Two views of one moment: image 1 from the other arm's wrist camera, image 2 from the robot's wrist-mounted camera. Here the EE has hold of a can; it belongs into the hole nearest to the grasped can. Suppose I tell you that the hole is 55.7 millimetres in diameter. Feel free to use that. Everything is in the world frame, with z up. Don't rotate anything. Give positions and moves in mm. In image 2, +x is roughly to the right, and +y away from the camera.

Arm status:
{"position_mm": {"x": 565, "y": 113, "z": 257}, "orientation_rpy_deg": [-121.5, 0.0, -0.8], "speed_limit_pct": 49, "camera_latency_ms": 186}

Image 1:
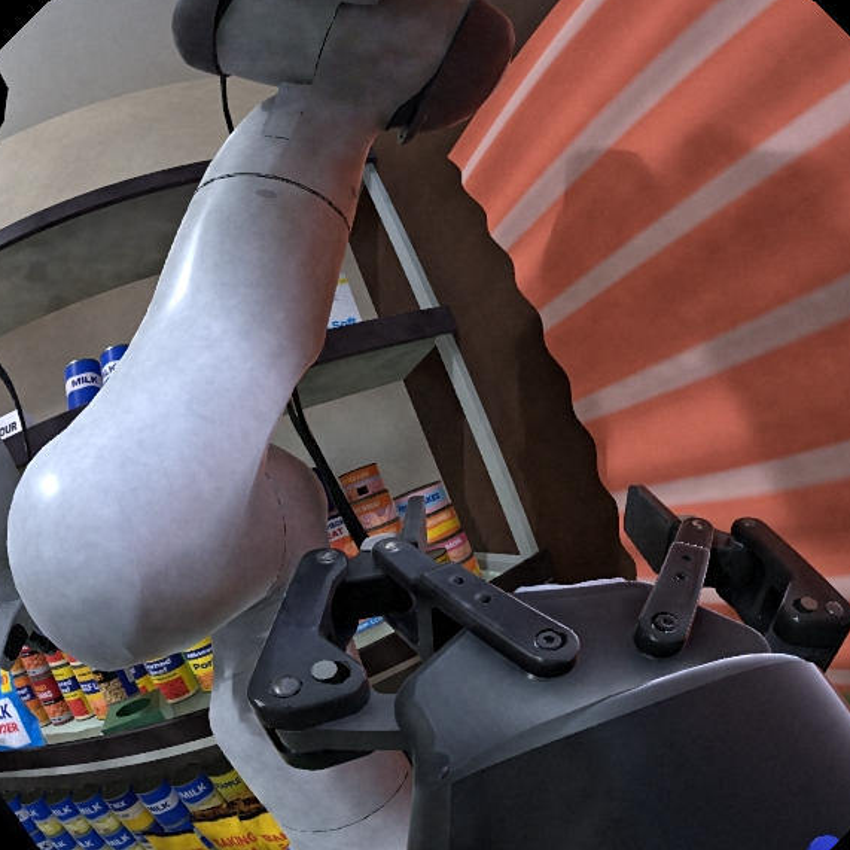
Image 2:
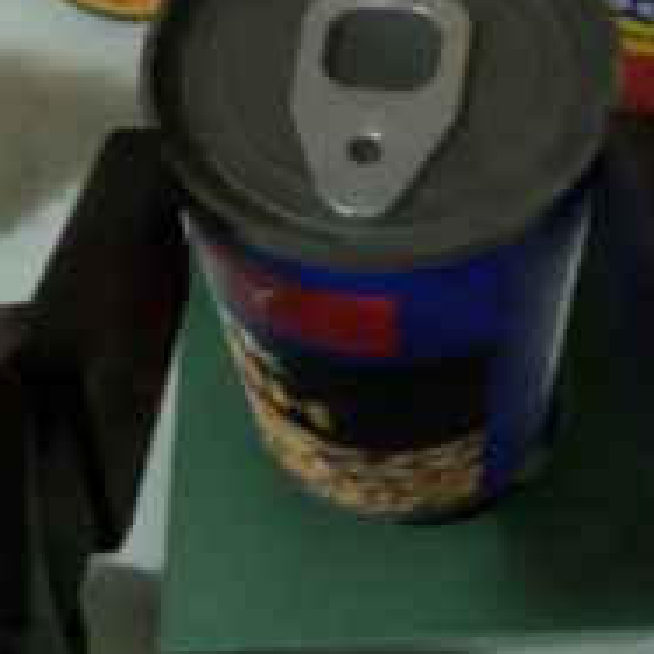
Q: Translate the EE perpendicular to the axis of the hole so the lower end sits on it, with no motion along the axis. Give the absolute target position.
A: {"x": 569, "y": 117, "z": 257}
